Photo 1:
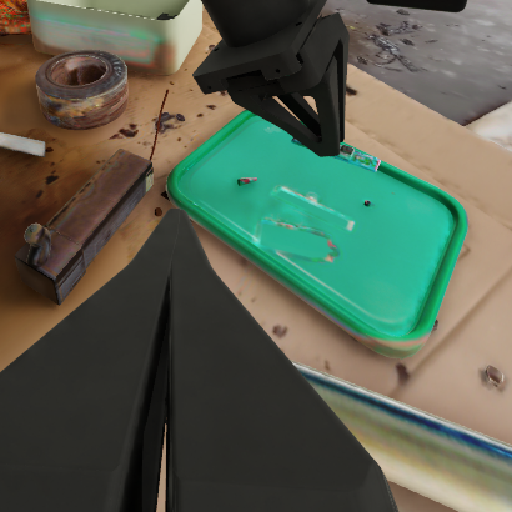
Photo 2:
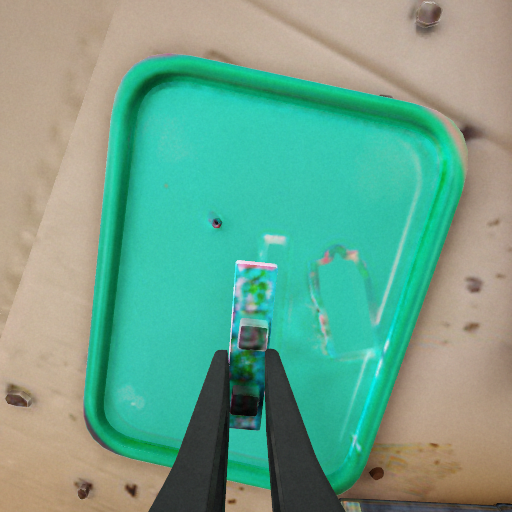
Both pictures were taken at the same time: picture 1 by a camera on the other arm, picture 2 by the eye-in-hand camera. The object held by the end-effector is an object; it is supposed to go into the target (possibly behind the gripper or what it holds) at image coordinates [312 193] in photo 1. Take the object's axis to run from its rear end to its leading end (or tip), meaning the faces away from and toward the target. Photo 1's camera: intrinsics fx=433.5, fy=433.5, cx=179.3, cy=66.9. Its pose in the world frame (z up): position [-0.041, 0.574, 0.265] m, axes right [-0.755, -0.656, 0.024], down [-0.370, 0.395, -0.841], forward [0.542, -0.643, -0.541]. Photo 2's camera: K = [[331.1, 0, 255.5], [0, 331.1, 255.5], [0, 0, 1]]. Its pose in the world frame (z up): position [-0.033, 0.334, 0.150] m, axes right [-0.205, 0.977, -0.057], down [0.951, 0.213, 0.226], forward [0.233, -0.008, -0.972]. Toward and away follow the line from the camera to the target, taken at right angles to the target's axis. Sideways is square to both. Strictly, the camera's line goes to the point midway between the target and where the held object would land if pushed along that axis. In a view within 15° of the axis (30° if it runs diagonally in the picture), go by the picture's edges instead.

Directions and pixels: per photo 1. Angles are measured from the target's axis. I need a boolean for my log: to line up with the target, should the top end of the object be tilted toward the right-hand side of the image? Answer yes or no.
yes
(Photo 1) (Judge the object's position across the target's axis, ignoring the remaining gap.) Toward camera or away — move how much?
3 mm away from the camera.
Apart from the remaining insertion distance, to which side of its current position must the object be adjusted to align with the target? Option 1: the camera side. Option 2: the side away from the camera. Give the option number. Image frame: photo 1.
2
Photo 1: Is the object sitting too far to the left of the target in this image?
No
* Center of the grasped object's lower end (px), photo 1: (333, 151)
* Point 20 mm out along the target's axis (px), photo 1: (317, 175)
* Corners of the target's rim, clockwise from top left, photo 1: (165, 182), (258, 104), (464, 205), (408, 351)
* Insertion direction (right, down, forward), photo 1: [-0.02, 0.84, 0.54]
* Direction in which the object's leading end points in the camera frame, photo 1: [0.09, 0.82, 0.56]
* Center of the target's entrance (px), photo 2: (251, 309)
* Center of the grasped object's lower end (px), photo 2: (249, 350)
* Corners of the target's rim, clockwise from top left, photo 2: (132, 61), (466, 133), (342, 496), (91, 440)
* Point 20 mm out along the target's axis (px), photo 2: (248, 328)
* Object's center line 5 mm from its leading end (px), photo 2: (249, 360)
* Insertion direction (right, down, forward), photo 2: [0.06, -0.23, 0.97]
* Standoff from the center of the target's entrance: 48 mm
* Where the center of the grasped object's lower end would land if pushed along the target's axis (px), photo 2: (257, 295)
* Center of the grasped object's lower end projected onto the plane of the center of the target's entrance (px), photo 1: (319, 199)
